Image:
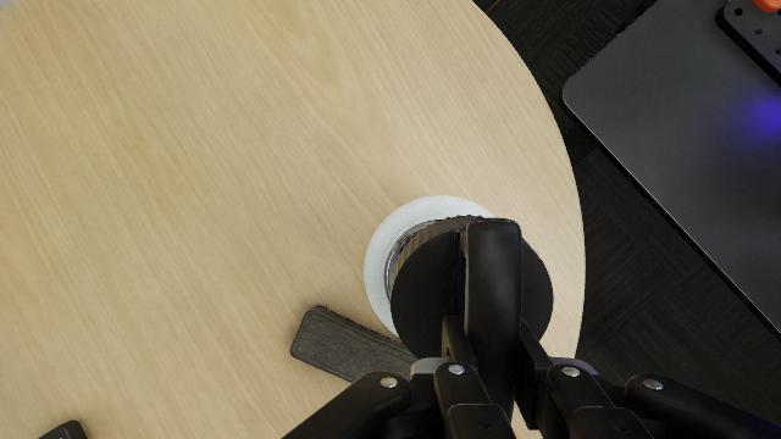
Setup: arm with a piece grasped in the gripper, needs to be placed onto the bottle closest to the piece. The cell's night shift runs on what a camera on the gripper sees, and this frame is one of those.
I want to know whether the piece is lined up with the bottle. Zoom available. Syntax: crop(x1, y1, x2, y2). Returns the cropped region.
crop(320, 120, 620, 420)
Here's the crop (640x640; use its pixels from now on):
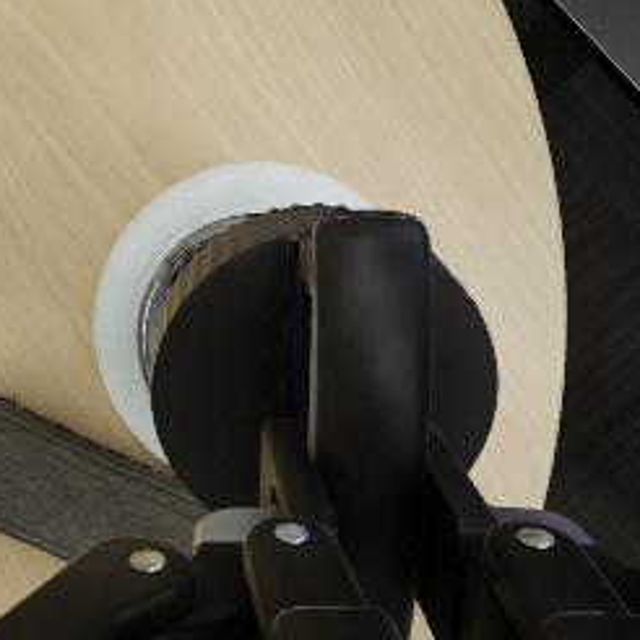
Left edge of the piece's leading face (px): (152, 356)

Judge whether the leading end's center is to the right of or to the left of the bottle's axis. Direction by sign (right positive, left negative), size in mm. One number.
10.6

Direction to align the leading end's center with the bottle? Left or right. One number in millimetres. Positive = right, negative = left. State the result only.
-10.6
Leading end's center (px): (309, 353)
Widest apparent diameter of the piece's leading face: 315 px
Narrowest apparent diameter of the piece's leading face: 287 px

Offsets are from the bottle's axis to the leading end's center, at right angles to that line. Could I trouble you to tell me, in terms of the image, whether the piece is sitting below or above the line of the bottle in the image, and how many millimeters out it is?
Below, 1.1 mm
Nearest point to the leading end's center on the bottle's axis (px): (259, 347)
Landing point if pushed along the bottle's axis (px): (304, 345)

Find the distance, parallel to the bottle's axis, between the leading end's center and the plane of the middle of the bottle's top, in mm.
Can't tell exactly from nearly end-on: probably 0 to 21 mm. A look from the side would help.
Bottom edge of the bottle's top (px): (259, 463)

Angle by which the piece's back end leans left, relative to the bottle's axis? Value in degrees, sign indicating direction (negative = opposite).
-5

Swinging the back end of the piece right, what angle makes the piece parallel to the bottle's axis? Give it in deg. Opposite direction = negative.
-5
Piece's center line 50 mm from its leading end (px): (350, 476)
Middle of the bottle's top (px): (259, 339)
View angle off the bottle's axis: 6°

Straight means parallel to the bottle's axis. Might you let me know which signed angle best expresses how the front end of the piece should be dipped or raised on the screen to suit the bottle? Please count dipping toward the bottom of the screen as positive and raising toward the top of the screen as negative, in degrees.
+18°
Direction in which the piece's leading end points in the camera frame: [0.02, -0.27, 0.96]
